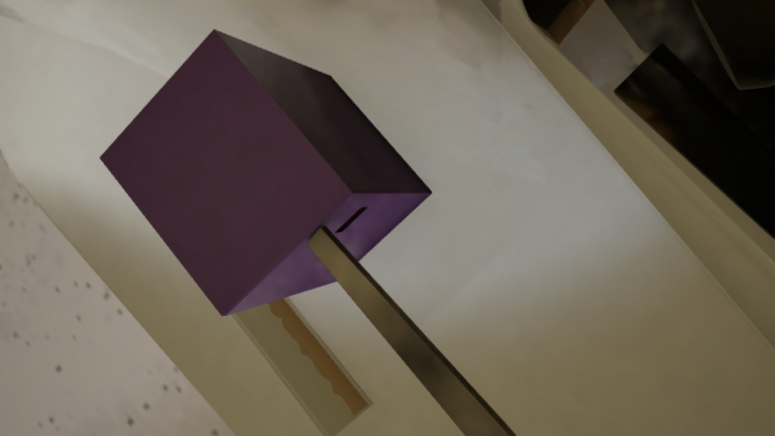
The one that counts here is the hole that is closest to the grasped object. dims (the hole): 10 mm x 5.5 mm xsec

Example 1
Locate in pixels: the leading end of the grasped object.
[316, 235]
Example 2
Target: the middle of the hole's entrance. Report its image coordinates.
[351, 219]
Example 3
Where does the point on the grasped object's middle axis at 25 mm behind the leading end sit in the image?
[382, 312]
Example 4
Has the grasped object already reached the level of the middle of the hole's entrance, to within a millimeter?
yes
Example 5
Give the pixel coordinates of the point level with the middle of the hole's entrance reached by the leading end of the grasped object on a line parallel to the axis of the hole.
[314, 232]
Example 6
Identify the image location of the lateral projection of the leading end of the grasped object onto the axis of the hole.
[353, 222]
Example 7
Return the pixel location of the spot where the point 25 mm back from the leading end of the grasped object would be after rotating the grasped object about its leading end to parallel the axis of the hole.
[383, 316]
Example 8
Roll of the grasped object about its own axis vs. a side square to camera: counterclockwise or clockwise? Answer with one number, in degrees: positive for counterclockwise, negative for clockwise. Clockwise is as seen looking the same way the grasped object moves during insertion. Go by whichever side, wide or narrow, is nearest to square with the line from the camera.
26
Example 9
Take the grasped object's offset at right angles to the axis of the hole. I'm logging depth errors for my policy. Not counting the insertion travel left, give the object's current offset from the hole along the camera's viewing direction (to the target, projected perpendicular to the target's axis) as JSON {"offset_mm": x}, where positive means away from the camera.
{"offset_mm": -15.9}
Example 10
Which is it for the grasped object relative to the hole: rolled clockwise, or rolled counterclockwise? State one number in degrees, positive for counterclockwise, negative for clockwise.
7
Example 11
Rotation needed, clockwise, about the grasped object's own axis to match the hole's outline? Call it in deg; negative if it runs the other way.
7
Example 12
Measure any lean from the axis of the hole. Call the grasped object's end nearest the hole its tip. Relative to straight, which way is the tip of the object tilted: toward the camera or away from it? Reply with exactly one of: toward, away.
away
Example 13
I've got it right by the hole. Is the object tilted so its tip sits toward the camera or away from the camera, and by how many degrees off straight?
Tip away from the camera, 11°
